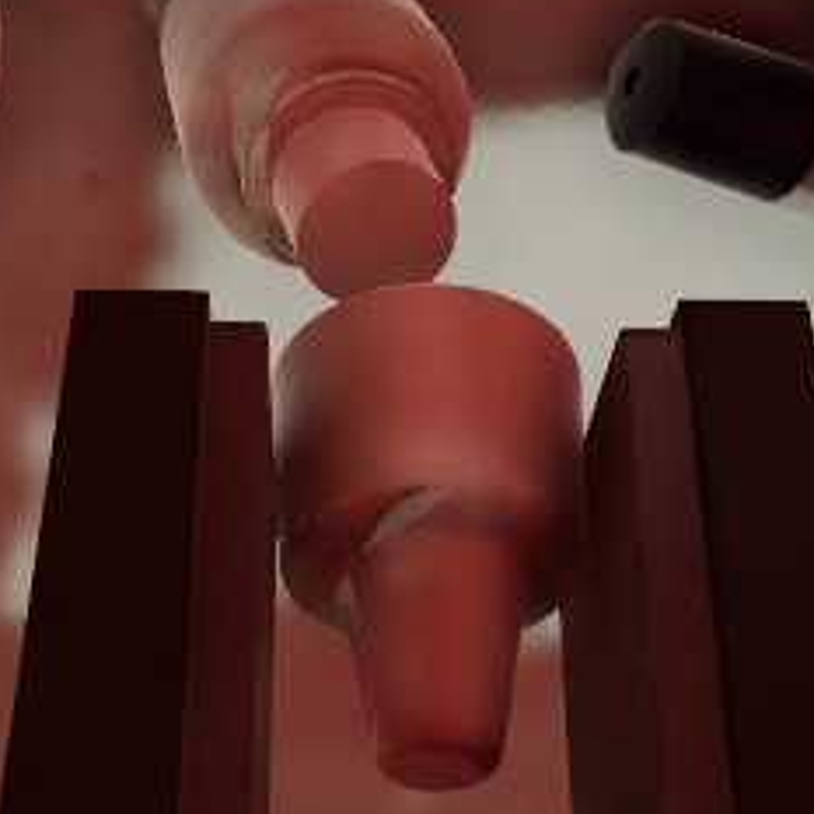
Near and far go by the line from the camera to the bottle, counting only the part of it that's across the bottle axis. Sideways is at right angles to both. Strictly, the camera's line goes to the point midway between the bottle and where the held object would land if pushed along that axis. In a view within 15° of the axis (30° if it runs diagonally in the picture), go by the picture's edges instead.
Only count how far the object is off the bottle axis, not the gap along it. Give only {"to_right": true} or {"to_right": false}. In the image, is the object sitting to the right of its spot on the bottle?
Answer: {"to_right": false}
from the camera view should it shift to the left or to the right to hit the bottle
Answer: to the right
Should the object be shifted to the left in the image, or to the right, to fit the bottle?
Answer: It should be shifted to the right.
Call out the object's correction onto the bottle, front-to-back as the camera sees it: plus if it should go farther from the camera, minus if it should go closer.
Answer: +4.9 mm
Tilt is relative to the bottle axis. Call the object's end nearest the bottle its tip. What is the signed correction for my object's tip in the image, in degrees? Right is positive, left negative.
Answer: -17.3°
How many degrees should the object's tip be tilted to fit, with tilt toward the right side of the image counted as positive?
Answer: -17.3°
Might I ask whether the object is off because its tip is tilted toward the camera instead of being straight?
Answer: Yes
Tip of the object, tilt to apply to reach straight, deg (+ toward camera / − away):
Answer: -14.1°
